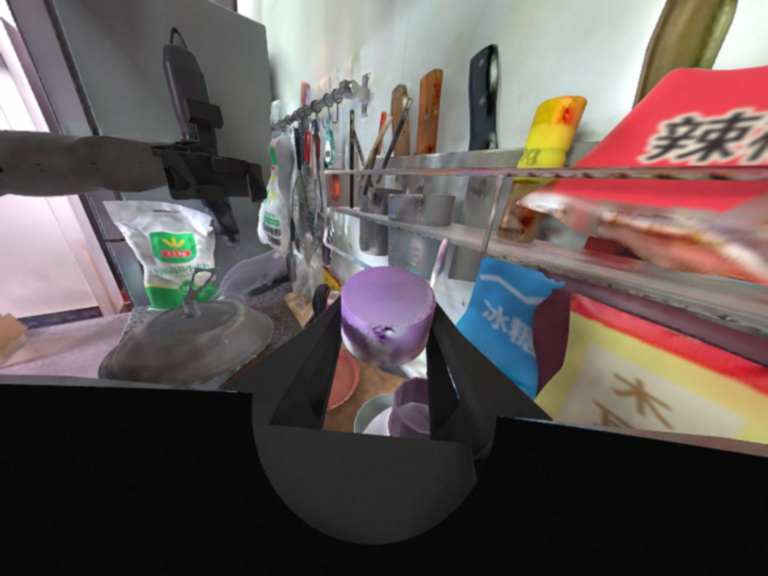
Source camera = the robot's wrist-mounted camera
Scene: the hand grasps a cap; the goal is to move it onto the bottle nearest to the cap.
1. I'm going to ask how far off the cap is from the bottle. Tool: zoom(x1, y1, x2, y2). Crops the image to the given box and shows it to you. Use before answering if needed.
zoom(280, 260, 560, 540)
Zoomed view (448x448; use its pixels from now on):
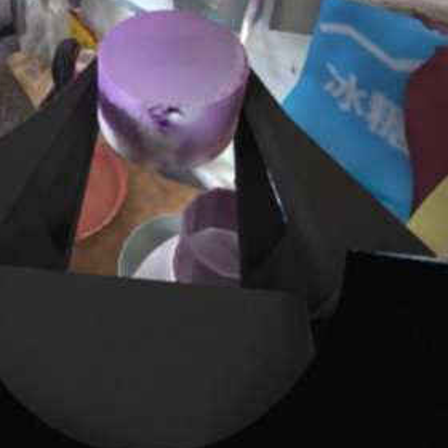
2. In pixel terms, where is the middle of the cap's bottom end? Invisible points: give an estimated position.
(168, 109)
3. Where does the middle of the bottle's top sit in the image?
(233, 227)
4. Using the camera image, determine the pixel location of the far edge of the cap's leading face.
(181, 65)
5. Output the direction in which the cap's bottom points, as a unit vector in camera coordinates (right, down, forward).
[-0.07, 0.77, 0.63]
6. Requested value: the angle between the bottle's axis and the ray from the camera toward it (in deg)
41°
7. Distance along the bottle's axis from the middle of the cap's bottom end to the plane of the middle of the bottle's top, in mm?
50.9 mm
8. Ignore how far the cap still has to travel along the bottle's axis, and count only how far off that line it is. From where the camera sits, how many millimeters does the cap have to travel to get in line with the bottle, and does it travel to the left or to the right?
31.1 mm, to the right
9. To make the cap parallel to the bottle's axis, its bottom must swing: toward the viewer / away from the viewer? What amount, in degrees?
toward, 15°
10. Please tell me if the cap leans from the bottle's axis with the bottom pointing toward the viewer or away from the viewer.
away
